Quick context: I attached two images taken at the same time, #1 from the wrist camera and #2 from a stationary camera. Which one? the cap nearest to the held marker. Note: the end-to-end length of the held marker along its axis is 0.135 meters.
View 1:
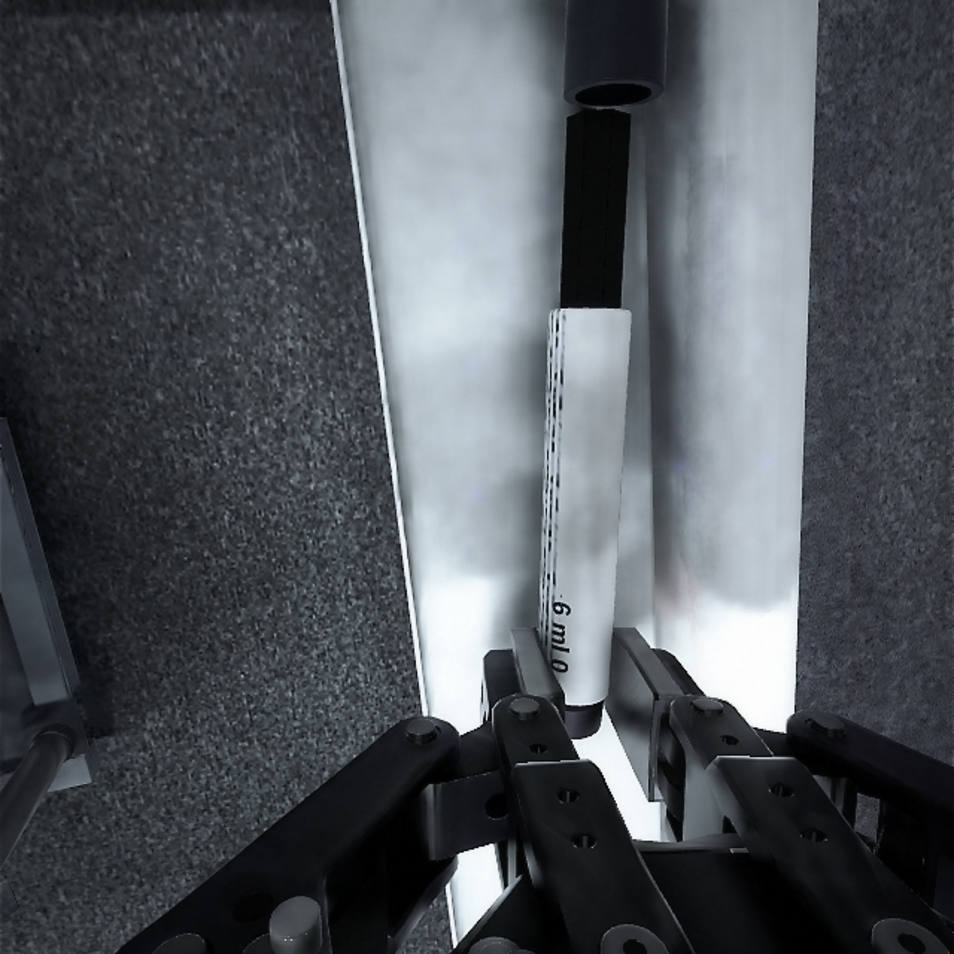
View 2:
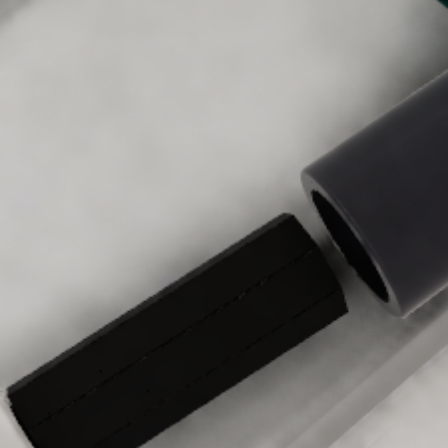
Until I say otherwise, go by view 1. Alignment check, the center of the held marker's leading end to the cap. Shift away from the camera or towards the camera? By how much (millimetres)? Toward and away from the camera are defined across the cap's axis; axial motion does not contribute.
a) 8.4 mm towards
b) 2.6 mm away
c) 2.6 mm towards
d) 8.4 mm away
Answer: c
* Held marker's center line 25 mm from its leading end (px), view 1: [592, 246]
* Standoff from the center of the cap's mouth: 4.1 mm
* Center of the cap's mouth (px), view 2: [352, 244]
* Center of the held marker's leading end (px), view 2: [315, 262]

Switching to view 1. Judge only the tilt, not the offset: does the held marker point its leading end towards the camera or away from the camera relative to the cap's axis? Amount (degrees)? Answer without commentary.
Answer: 4° away

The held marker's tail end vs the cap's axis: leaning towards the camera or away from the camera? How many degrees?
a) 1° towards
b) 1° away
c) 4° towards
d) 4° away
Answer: c
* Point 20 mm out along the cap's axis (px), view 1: [608, 200]
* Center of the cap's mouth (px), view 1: [613, 93]
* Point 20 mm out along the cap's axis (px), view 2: [209, 347]

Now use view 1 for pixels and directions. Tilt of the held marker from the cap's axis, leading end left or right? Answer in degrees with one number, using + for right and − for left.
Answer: 1
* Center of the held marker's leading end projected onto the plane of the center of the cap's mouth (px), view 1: [599, 97]
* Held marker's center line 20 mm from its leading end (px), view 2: [170, 355]
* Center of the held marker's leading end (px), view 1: [598, 120]
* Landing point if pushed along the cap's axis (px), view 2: [344, 241]
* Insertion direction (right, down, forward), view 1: [-0.01, -0.97, -0.25]

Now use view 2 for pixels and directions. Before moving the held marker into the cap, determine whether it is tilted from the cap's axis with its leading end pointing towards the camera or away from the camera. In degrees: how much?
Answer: 3° away

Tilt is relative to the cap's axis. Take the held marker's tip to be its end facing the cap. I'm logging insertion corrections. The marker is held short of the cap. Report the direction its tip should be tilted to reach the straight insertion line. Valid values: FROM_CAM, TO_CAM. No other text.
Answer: TO_CAM

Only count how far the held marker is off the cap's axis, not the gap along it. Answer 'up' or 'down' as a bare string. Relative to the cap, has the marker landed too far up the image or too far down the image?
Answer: up
